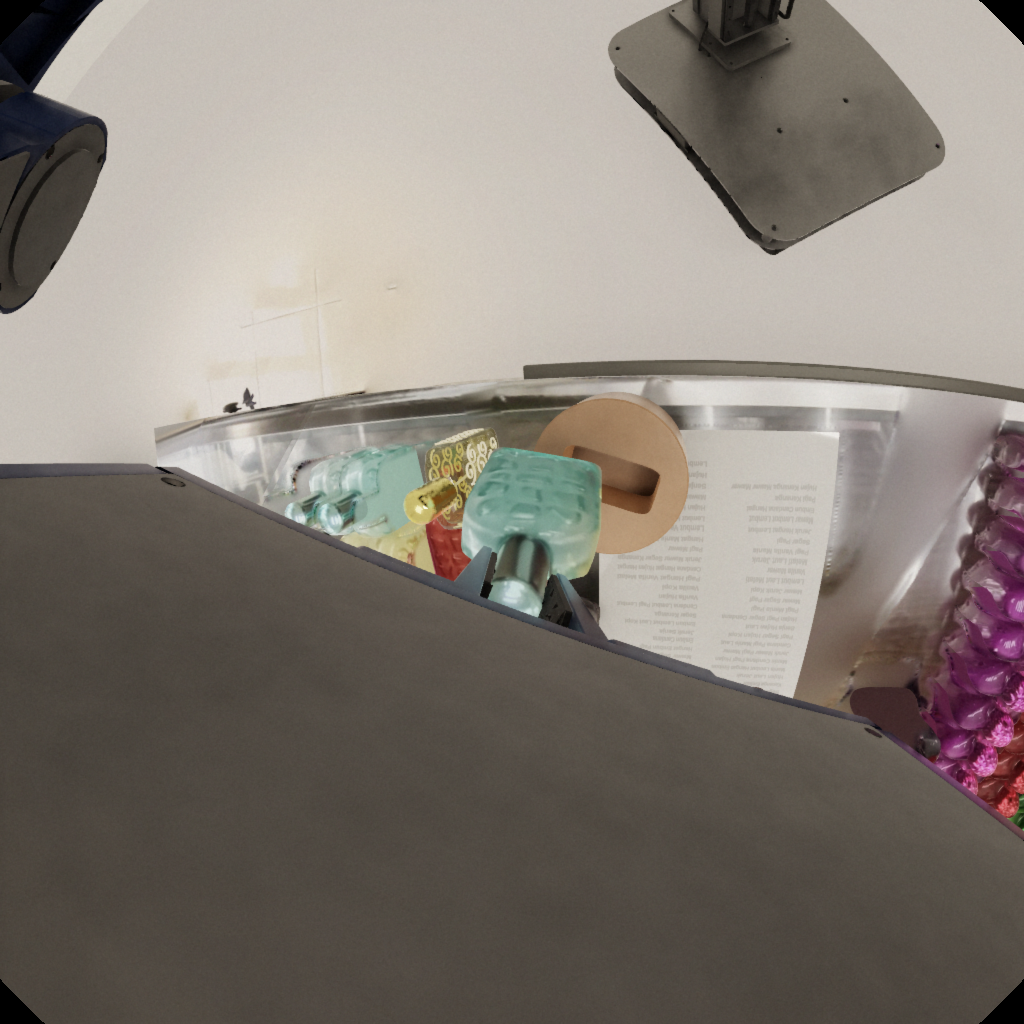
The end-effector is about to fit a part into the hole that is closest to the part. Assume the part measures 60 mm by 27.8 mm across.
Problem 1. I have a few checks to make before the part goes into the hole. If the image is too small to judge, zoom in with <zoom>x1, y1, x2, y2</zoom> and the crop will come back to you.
<zoom>400, 370, 750, 720</zoom>
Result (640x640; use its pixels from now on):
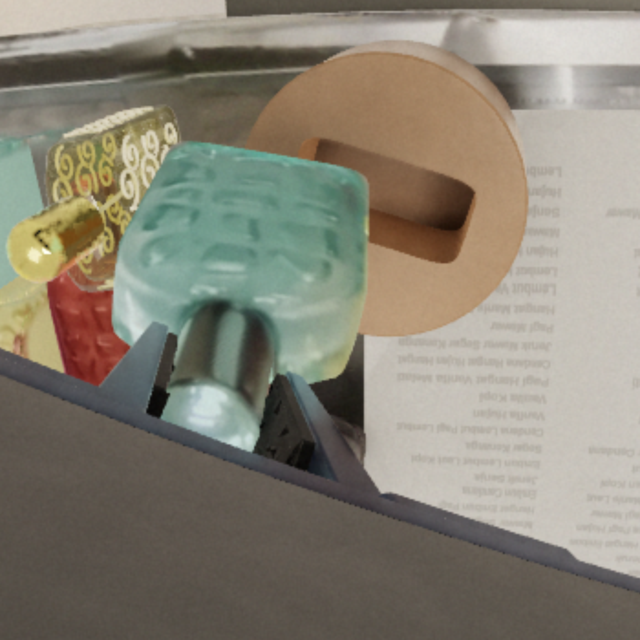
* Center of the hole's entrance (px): [380, 200]
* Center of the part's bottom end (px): [264, 193]
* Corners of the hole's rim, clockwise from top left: [303, 130], [481, 186], [454, 270], [282, 213]
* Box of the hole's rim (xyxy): [282, 130, 481, 270]
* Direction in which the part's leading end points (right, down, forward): [0.17, -0.49, 0.86]
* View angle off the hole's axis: 17°
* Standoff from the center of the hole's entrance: 43.9 mm
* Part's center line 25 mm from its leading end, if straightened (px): [239, 216]
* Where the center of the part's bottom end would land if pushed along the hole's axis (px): [298, 162]
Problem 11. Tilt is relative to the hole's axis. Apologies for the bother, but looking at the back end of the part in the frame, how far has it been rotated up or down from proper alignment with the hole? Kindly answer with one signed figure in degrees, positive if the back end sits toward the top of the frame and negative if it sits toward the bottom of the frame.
-10°
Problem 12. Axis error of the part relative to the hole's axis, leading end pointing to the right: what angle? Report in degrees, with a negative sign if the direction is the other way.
-9
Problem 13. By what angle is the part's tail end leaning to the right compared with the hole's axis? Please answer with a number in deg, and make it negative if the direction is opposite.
+9
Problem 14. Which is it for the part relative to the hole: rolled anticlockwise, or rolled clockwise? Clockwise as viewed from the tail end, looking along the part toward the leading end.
Anticlockwise
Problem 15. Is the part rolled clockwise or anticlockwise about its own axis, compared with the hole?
Anticlockwise
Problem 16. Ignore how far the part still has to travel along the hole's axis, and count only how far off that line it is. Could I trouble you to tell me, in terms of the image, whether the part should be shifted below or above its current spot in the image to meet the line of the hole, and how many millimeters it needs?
Below, 10.9 mm
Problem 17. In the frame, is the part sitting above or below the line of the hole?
Above
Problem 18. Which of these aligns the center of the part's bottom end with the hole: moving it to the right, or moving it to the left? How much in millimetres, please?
29.0 mm right
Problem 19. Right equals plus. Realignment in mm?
29.0 mm
